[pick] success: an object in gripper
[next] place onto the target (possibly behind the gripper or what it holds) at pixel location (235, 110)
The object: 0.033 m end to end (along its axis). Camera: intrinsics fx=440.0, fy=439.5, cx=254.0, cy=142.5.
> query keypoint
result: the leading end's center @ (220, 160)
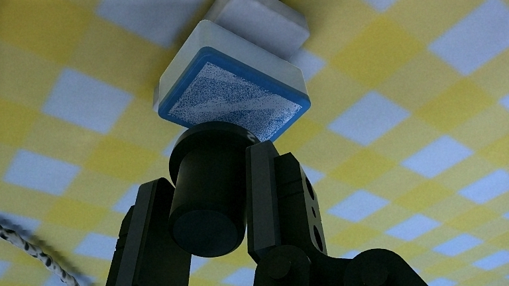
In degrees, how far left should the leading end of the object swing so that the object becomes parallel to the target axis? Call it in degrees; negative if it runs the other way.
9
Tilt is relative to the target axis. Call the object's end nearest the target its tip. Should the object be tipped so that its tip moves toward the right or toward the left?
Its tip should move toward the left.
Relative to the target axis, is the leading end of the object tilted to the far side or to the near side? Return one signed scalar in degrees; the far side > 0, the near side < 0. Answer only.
17
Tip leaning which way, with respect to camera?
Away from the camera.
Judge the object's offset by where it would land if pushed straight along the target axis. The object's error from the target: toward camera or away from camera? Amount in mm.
Away from camera, 9 mm.
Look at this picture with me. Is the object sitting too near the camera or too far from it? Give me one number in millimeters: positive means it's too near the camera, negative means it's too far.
-9 mm
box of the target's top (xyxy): [153, 49, 315, 156]
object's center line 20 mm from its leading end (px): (212, 201)
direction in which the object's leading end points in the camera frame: [0.05, -0.54, 0.84]
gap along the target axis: 14 mm
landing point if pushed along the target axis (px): (218, 129)
